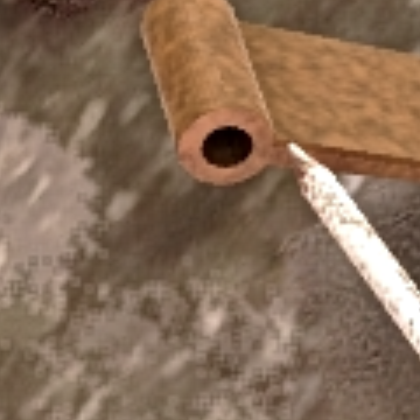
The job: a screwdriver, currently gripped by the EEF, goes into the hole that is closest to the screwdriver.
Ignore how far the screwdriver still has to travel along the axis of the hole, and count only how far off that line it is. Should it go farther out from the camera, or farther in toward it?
Farther in toward the camera, 2.1 mm.
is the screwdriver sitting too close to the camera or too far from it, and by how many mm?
too far from the camera, 2.1 mm
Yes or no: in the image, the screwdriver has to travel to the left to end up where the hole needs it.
Yes
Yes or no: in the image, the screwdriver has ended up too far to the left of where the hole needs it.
No
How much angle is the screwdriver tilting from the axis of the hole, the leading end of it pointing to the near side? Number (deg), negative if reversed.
-3
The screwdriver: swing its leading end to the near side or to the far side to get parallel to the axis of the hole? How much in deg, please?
Near side, 3°
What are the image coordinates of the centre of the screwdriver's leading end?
(290, 147)
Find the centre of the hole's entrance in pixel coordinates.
(227, 147)
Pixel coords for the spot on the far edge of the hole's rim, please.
(234, 166)
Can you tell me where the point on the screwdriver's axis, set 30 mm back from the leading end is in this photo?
(384, 277)
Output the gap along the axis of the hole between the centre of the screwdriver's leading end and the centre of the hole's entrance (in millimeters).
1.4 mm
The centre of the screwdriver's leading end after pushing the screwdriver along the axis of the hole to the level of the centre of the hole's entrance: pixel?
(288, 141)
